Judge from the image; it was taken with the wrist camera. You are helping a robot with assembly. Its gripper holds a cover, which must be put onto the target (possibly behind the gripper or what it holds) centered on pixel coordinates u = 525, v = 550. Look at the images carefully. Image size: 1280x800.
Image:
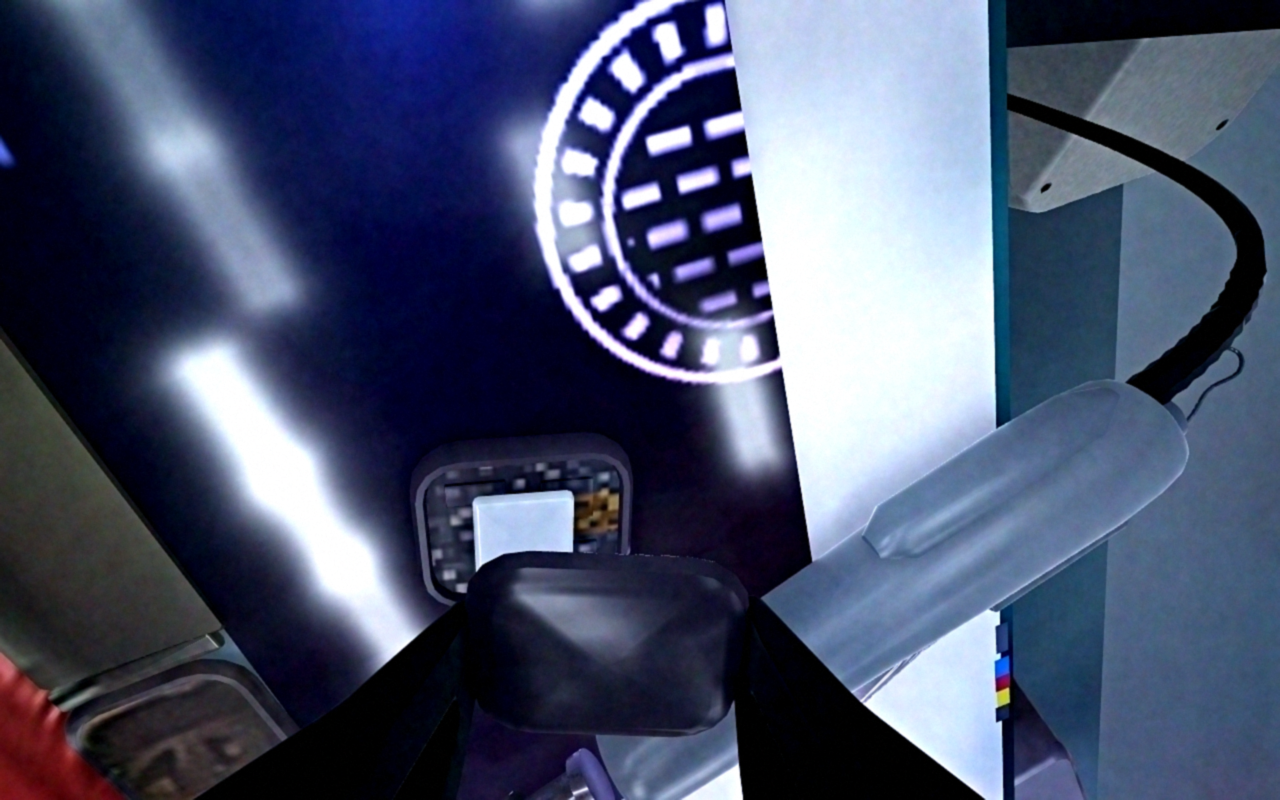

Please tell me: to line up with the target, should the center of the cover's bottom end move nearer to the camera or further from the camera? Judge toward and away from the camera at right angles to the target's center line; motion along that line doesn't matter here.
Further
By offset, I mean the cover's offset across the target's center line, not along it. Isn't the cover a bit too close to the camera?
Yes
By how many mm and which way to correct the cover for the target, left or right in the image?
11.0 mm left
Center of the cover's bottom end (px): [606, 642]
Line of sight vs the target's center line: 37.0°
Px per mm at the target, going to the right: 5.0
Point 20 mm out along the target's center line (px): [534, 618]
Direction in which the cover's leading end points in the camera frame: [0.00, -0.43, 0.90]
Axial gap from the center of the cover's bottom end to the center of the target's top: 35.4 mm
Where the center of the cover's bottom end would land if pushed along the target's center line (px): [574, 515]
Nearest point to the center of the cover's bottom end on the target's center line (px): [543, 686]
